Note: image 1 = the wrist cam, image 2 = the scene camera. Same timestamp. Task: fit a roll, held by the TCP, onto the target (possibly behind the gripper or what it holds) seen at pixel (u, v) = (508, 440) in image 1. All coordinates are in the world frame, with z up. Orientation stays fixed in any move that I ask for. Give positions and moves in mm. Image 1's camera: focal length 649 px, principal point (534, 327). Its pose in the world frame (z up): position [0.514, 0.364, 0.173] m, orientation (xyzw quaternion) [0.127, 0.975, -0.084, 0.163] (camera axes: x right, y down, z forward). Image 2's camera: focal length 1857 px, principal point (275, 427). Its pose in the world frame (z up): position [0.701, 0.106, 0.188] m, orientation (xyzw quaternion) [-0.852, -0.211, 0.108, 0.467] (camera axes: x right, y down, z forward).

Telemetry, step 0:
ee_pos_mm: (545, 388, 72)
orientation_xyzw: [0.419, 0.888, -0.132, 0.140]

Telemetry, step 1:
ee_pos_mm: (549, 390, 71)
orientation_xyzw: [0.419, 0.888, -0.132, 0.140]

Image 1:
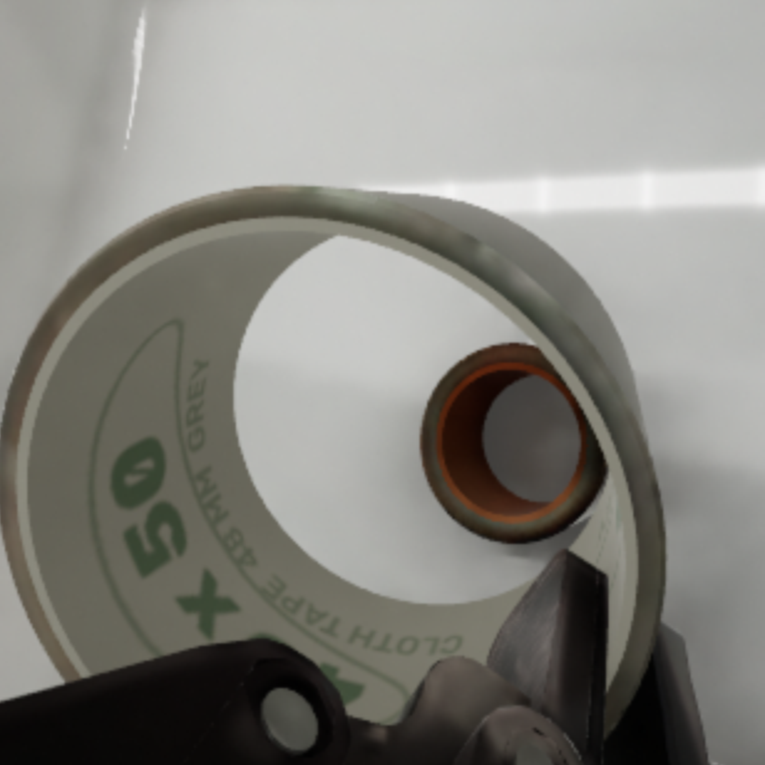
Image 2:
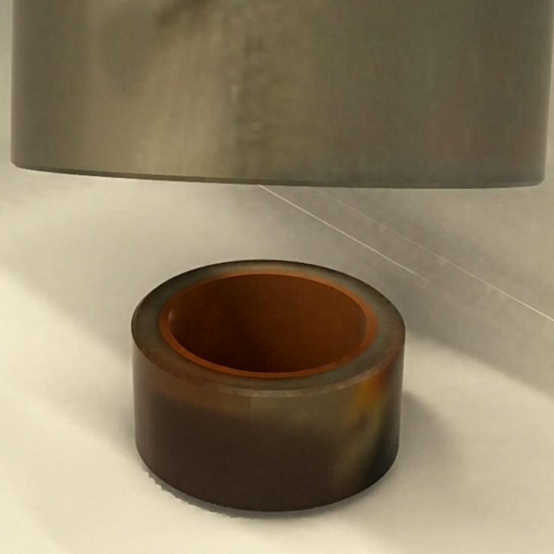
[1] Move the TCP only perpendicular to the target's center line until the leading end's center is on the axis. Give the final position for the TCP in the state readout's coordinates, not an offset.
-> (544, 396, 71)
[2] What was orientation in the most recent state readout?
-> [0.419, 0.888, -0.132, 0.140]
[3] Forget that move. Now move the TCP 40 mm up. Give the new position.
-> (549, 390, 111)
